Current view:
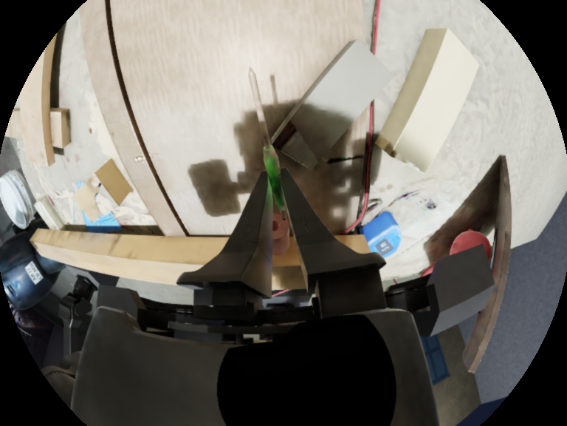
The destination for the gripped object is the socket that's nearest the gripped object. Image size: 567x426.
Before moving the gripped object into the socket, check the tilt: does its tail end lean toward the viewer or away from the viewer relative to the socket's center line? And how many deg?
Away, 1°

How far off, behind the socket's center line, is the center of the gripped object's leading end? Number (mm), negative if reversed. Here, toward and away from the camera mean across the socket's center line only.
-4.2

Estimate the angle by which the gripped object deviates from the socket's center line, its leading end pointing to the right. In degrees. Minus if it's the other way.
4

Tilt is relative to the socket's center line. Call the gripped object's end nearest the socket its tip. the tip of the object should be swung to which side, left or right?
left
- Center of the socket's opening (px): [273, 225]
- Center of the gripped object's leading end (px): [284, 218]
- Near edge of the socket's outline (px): [274, 231]
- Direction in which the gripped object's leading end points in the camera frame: [0.12, 0.55, 0.83]
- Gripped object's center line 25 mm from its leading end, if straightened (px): [282, 200]
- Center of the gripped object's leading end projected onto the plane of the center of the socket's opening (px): [285, 228]
